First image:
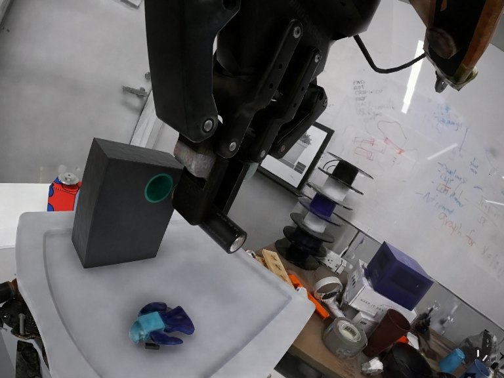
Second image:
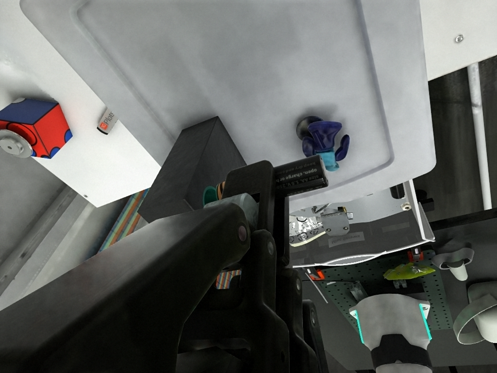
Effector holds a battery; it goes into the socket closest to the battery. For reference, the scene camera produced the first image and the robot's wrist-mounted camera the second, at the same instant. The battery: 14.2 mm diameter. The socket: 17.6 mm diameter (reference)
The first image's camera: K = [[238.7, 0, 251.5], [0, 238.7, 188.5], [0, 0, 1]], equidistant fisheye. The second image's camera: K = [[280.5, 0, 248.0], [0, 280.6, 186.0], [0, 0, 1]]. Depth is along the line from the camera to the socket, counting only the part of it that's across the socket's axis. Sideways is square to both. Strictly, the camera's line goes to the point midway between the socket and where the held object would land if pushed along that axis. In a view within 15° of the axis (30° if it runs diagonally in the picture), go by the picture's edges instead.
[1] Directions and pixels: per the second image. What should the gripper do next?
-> Shift the battery 2.5 mm down in the image and 8.3 mm away from the camera. Then slide it straight in.
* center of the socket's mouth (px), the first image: [159, 188]
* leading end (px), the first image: [179, 189]
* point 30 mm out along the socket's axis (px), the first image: [187, 216]
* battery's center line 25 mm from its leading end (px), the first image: [204, 214]
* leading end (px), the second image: [220, 198]
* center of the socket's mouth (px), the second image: [213, 204]
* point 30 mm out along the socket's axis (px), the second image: [266, 191]
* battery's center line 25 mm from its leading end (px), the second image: [268, 185]
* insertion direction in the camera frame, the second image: [-0.89, 0.24, 0.38]
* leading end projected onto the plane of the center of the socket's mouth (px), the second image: [204, 202]
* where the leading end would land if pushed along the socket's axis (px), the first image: [170, 182]
